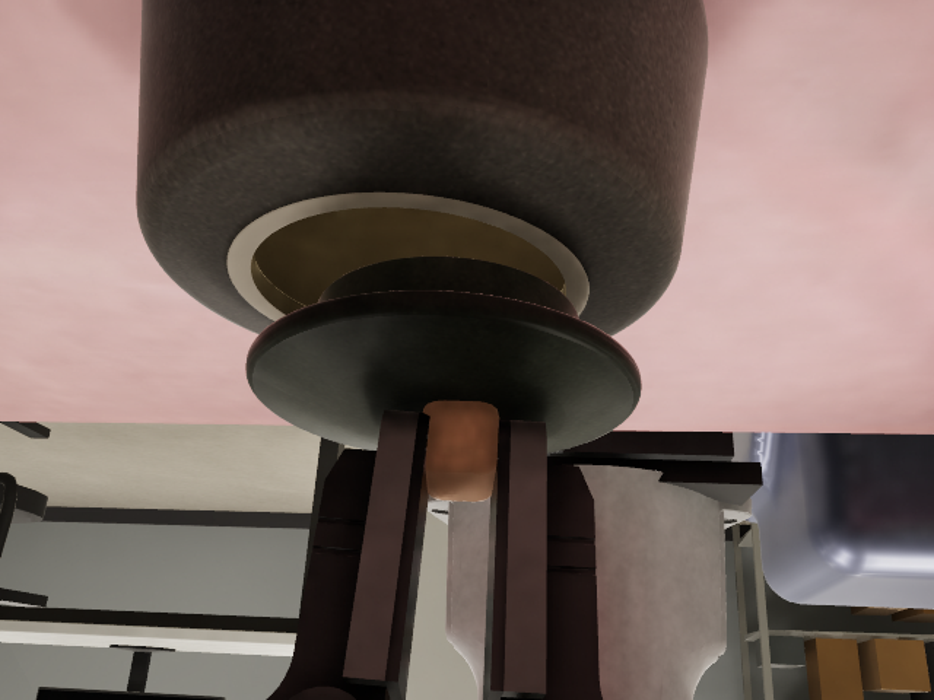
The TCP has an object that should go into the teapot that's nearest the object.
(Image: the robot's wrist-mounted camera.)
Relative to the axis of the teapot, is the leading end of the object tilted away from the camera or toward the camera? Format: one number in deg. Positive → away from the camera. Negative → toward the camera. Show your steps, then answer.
If it were straight, the object would be seen about 66° from end-on
It's seen about 63° from end-on
Its rear end leans 66 - 63 = 3° toward the camera, so its leading end points away from the camera
So: 3
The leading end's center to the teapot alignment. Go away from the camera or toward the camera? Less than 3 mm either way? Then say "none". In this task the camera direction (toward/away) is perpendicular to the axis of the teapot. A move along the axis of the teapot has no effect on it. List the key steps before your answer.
Leading end at (447, 323), teapot at (409, 292)
Gap along the axis ≈ 5.0 mm
Pushed straight in, it lands at (449, 296)
Its miss has a component of 0.4 px away from the camera
Scale that way ≈ 2.71 px/mm
Offset = 0.4 / 2.71 = 0.1 mm
So: none
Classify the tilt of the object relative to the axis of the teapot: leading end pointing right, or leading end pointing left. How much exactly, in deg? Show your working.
Leading end at (447, 323)
20 mm back along its center line: (440, 441)
If it were straight, that would be at (440, 443)
The difference has a component of 0.4 px right
At about 6.6 px/mm, that's 0.4 / 6.6 = 0.1 mm
Its rear end leans asin(0.1 / 20) = 0° that way
So: 0°
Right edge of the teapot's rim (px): (564, 304)
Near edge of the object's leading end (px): (456, 255)
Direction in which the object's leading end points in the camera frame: [0.04, -0.90, 0.43]
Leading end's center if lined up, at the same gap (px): (407, 320)
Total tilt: 3°
